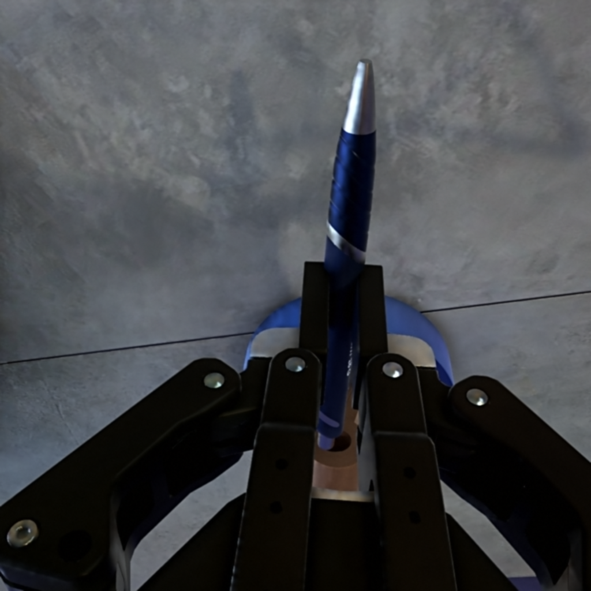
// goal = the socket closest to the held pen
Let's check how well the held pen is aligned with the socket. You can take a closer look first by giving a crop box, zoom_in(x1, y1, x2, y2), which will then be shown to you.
zoom_in(230, 370, 390, 530)
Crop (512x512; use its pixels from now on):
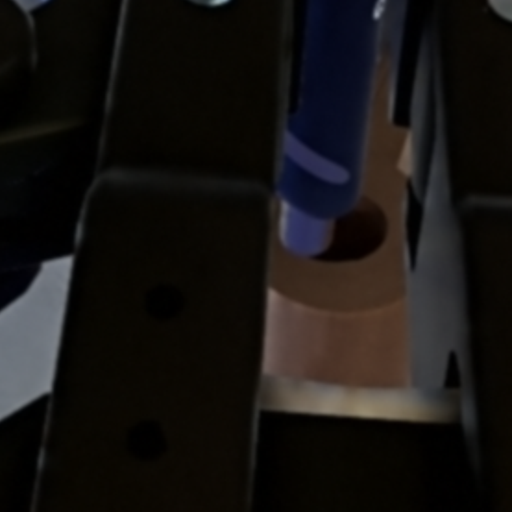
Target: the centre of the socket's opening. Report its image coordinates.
(335, 225)
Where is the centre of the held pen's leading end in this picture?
(305, 239)
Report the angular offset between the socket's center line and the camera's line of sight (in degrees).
39.9°
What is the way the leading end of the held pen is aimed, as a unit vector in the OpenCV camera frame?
[-0.03, 0.74, 0.67]
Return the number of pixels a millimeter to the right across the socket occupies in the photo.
8.2
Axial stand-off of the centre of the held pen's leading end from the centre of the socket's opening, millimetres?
8 mm
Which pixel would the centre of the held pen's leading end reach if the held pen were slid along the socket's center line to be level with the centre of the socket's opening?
(298, 284)
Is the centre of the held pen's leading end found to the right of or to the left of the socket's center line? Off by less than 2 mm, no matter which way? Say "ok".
Left
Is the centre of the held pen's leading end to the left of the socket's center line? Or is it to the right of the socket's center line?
Left
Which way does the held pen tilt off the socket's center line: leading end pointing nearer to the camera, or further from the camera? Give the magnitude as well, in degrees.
Further, 4.6°
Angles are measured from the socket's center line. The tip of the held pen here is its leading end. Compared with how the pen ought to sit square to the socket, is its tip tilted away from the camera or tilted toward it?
Away from the camera
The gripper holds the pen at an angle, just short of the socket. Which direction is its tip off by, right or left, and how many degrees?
Right, 1.6 degrees
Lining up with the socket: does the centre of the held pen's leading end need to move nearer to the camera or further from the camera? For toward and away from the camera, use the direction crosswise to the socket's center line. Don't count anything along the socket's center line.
Further
